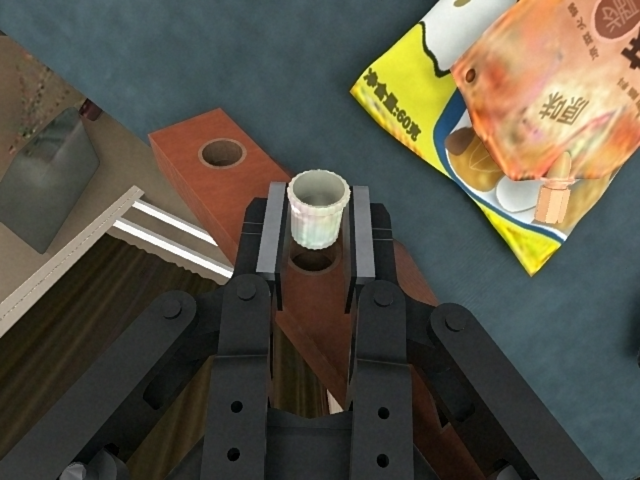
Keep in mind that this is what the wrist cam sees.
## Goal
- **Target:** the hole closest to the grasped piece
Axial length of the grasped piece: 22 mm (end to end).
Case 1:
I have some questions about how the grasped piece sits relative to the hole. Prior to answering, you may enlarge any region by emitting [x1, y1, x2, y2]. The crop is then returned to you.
[230, 170, 390, 330]
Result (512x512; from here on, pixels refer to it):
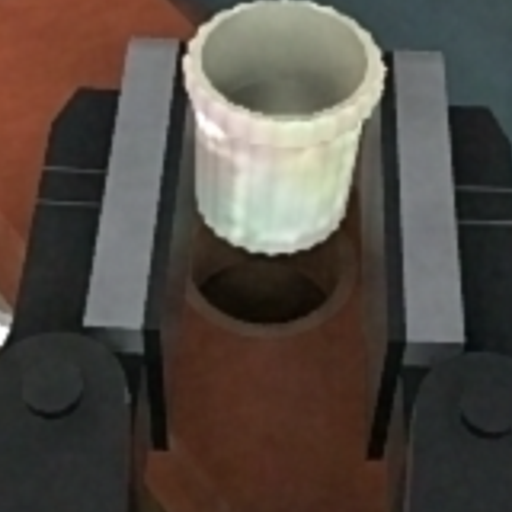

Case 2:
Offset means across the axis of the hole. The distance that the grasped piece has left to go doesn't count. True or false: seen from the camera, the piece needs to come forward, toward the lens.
False

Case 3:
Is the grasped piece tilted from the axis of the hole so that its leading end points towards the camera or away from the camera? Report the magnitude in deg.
towards, 4°
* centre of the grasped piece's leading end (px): (270, 206)
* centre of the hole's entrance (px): (264, 261)
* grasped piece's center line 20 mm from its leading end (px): (277, 71)
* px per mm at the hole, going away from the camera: 6.8
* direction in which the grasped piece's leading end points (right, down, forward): [-0.04, 0.66, 0.75]
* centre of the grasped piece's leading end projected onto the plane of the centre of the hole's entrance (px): (266, 273)
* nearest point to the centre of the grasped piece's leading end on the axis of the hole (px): (268, 194)
